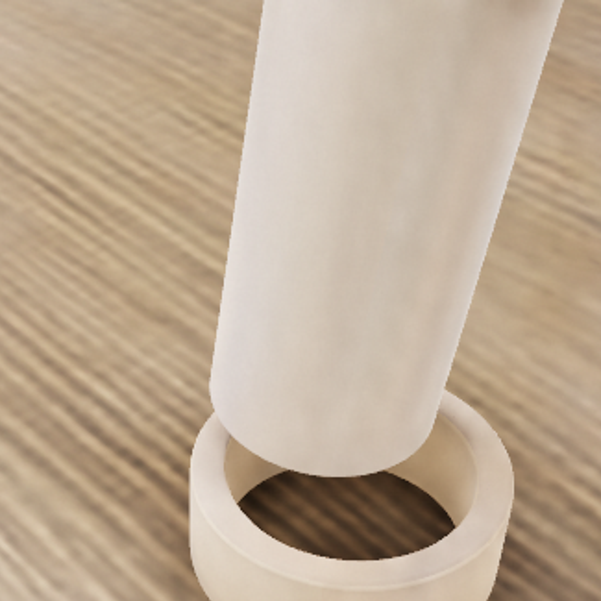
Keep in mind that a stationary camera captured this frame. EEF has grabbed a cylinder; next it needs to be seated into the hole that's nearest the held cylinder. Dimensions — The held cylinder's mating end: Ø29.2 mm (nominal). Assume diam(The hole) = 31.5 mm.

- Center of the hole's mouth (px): (350, 466)
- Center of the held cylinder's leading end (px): (321, 396)
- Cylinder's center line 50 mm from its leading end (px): (398, 47)
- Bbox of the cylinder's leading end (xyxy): [210, 322, 434, 478]
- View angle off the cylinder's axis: 47.6°
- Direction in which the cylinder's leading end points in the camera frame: [-0.04, 0.66, 0.75]
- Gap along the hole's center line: 0.37 cm
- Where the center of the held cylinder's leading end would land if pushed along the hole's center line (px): (319, 417)
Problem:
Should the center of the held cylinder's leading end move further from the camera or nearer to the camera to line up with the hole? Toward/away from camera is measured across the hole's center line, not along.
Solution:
Nearer
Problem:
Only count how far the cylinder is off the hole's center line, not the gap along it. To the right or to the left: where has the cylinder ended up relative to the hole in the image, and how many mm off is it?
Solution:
To the left, 4.5 mm
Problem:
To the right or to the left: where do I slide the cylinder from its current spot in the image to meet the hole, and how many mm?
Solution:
To the right, 4.5 mm
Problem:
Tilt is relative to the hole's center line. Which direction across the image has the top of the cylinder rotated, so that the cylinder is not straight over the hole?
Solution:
Right
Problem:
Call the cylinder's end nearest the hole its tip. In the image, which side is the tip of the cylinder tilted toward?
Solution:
Left
